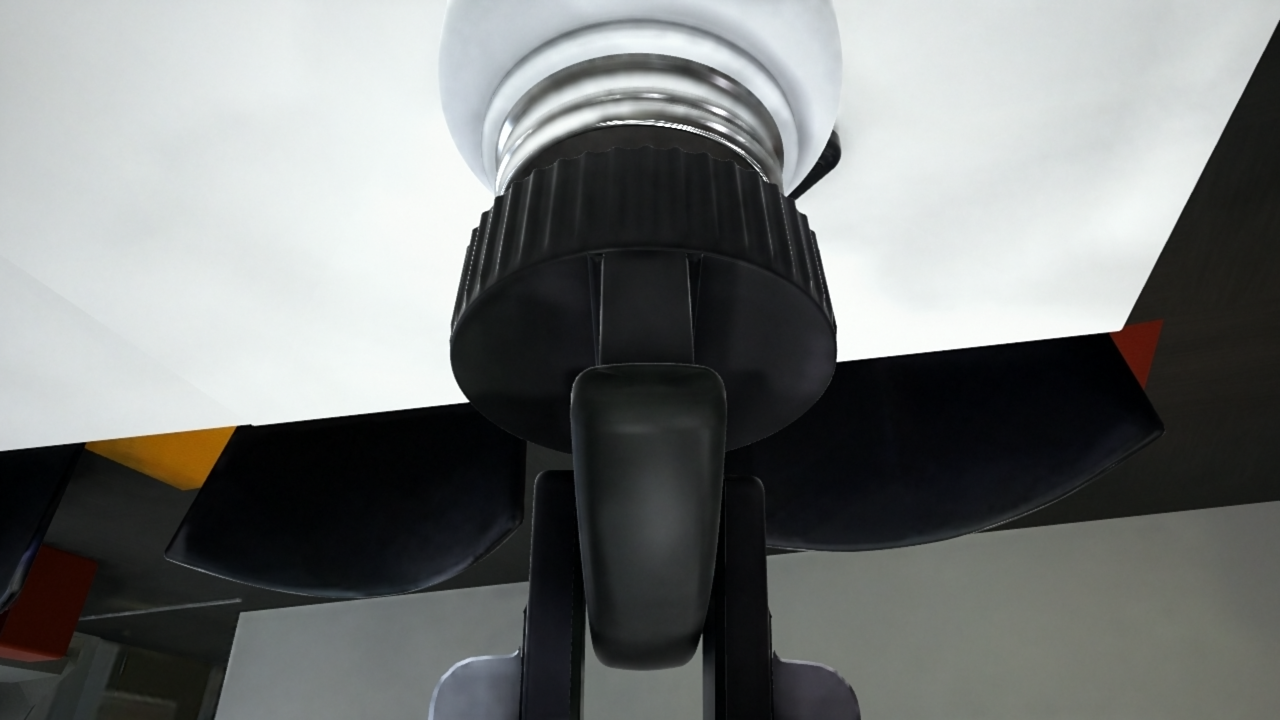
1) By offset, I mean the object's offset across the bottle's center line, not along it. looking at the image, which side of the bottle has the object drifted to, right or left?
right
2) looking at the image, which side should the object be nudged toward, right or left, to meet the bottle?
left
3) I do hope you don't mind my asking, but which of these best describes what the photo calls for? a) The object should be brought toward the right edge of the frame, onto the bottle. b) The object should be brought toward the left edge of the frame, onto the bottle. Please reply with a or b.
b
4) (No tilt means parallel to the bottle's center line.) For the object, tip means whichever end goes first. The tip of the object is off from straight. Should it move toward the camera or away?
toward
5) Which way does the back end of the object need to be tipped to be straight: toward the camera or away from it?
The back end needs to be tipped away from the camera.
